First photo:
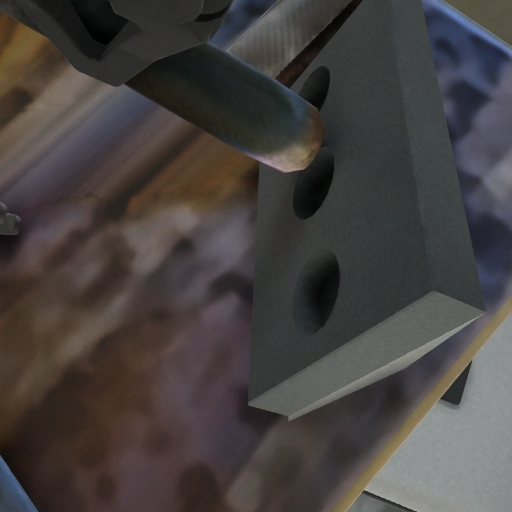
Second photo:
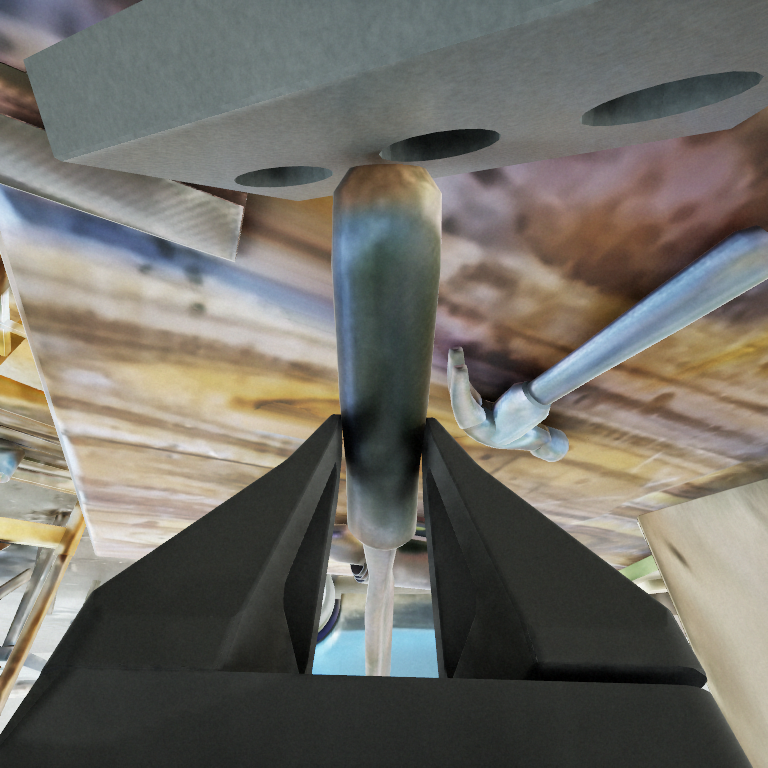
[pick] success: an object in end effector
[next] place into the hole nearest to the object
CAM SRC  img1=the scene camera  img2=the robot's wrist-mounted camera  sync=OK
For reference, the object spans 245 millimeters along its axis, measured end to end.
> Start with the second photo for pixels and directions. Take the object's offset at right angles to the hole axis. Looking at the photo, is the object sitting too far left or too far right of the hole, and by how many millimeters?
Too far left, 12.2 mm

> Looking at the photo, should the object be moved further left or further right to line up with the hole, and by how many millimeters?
Further right, 12.2 mm

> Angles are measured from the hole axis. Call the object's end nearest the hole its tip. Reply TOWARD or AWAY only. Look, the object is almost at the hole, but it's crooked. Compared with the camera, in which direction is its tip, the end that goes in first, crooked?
TOWARD

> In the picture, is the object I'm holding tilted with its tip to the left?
No

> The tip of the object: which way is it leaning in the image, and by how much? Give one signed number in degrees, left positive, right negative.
-6.0°

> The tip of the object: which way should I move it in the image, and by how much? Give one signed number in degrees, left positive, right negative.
6.0°
